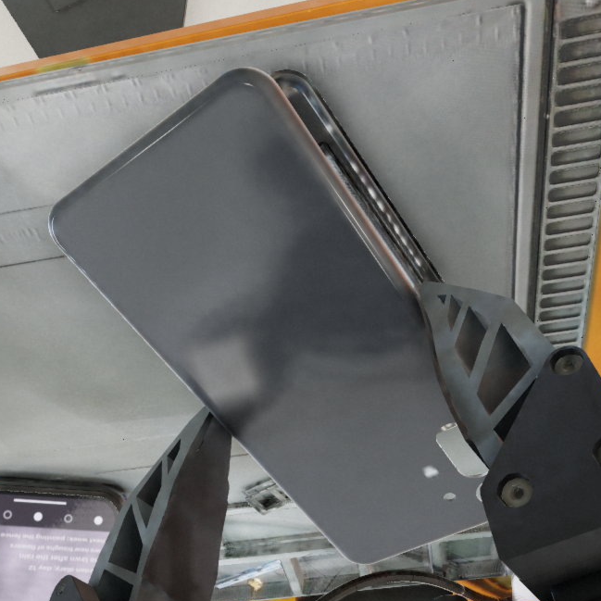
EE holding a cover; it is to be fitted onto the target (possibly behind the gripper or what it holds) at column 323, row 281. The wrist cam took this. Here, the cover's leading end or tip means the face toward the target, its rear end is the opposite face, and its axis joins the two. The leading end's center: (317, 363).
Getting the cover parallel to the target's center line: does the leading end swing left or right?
Left
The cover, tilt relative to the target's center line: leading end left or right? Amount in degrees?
5 degrees right
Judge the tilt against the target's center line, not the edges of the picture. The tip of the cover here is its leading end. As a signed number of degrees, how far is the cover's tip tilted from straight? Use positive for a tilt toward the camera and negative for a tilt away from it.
-7°
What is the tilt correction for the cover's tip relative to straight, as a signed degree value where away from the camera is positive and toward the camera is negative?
-7°
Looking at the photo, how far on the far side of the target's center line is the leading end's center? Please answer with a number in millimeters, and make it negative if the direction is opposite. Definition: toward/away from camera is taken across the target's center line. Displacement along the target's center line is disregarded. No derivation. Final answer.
7.4
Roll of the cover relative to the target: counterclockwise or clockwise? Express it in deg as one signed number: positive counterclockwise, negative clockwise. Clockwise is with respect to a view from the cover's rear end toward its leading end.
0
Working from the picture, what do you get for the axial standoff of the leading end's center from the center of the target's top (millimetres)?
34.3
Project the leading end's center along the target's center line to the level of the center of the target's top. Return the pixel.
(316, 298)
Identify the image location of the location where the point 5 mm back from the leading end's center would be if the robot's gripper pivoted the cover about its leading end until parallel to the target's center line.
(318, 374)
